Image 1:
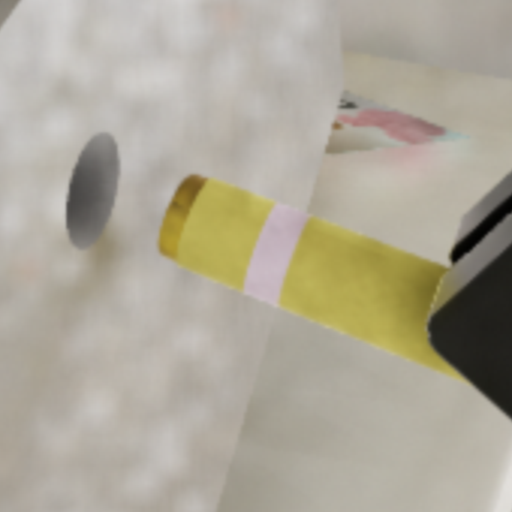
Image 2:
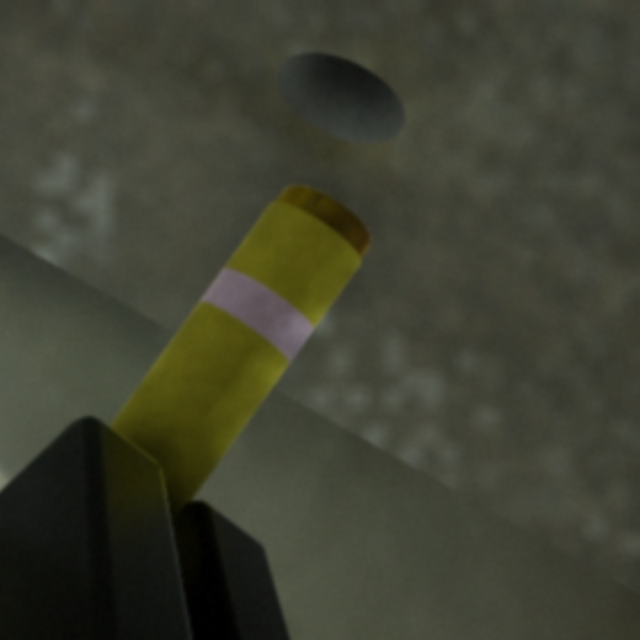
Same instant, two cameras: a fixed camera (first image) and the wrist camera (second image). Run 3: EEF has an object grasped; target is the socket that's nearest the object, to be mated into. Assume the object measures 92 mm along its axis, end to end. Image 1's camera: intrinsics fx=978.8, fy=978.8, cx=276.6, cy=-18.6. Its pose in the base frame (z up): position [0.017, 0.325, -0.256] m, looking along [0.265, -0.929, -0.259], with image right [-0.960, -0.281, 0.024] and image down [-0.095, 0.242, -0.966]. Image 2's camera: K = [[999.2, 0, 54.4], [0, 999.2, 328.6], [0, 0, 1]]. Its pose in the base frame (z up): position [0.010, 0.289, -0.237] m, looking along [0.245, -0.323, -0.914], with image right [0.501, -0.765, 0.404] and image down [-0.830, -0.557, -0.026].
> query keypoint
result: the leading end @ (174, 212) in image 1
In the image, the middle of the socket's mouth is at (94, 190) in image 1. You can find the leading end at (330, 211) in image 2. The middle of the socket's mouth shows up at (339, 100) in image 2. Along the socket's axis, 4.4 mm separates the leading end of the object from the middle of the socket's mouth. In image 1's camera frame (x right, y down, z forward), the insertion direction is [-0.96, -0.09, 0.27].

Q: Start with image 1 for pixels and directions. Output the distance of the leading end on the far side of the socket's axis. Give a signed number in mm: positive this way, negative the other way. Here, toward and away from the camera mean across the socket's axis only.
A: 7.6

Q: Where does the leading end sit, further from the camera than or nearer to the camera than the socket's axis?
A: Further

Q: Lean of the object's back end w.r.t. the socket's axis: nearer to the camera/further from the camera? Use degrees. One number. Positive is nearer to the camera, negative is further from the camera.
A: -6

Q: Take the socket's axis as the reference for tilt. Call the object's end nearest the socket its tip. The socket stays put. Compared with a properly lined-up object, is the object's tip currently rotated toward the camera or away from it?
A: The tip is rotated 6° toward the camera.

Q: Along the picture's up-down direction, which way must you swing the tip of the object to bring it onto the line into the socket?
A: Downward
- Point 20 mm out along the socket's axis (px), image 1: (336, 230)
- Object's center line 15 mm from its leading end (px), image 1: (337, 277)
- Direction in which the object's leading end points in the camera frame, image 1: [-0.93, -0.31, 0.22]
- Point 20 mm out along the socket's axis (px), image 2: (206, 337)
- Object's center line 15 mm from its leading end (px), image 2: (214, 373)
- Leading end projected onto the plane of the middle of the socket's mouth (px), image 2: (355, 165)
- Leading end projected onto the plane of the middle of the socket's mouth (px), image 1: (127, 204)

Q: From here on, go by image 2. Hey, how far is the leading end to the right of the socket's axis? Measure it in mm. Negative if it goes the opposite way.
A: 3.3

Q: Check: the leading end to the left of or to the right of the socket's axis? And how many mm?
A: Right, 3.3 mm
